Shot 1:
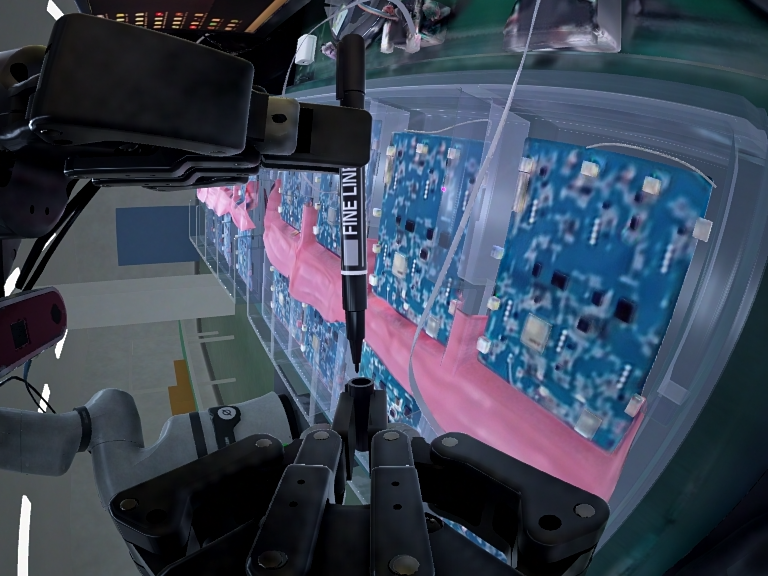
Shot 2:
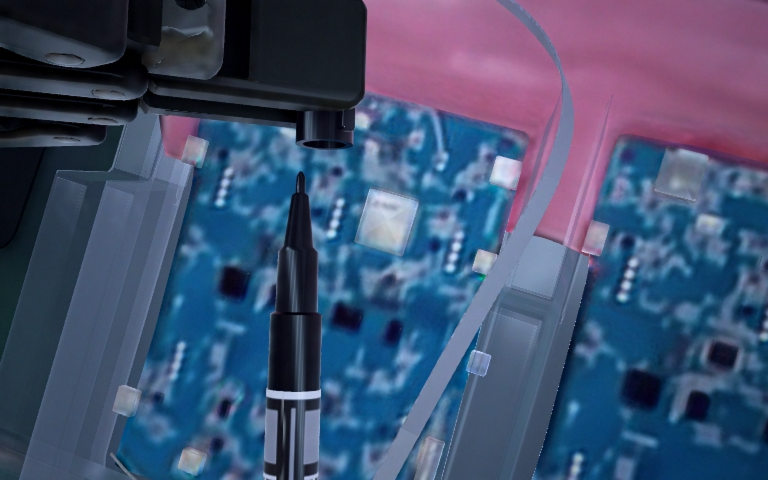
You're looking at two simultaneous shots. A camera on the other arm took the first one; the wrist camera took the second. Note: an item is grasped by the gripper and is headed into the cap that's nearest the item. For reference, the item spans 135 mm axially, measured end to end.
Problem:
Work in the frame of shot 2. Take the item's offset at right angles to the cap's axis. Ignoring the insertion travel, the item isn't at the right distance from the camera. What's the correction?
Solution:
Move it farther from the camera.
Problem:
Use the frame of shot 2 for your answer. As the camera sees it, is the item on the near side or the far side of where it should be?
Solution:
the near side
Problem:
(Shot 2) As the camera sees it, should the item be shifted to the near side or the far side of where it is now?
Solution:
the far side
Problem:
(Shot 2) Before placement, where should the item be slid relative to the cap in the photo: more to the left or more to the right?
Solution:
It should be slid more to the right.
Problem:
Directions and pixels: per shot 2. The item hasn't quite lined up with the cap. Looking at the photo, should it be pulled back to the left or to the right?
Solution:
It should be pulled back to the right.
